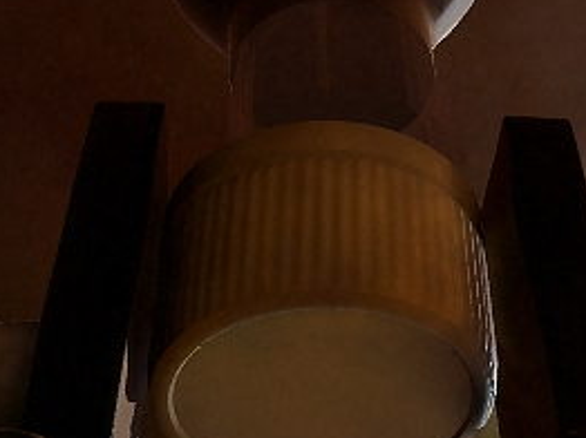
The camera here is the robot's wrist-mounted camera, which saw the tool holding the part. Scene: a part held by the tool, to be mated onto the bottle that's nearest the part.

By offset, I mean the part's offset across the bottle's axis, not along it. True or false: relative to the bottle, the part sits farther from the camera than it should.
False
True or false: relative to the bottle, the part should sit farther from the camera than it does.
True
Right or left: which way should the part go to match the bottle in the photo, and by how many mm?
Right, 2.7 mm
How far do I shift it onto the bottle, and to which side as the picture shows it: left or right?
2.7 mm to the right
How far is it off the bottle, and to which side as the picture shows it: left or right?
2.7 mm to the left
